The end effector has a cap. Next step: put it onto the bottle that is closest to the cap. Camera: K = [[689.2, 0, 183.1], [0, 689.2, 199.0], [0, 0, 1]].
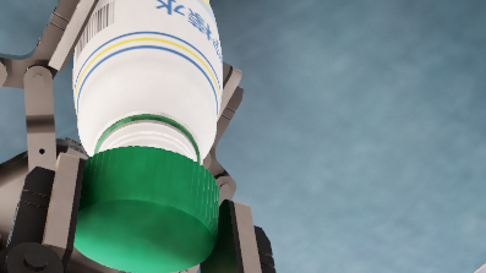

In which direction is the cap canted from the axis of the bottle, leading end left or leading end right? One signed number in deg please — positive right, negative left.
5

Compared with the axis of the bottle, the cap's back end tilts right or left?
left

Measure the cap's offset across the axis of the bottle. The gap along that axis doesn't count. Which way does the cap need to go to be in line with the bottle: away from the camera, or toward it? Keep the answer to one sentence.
It needs to go away from the camera.

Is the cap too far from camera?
No

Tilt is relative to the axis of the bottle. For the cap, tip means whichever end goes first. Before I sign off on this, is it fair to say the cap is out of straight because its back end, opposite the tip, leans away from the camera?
Yes
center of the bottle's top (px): [146, 186]
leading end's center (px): [146, 190]
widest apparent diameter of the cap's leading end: 147 px
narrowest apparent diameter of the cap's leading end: 82 px
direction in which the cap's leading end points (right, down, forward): [0.07, -0.83, 0.55]
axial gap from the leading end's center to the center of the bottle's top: 29 mm
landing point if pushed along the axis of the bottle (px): [147, 136]
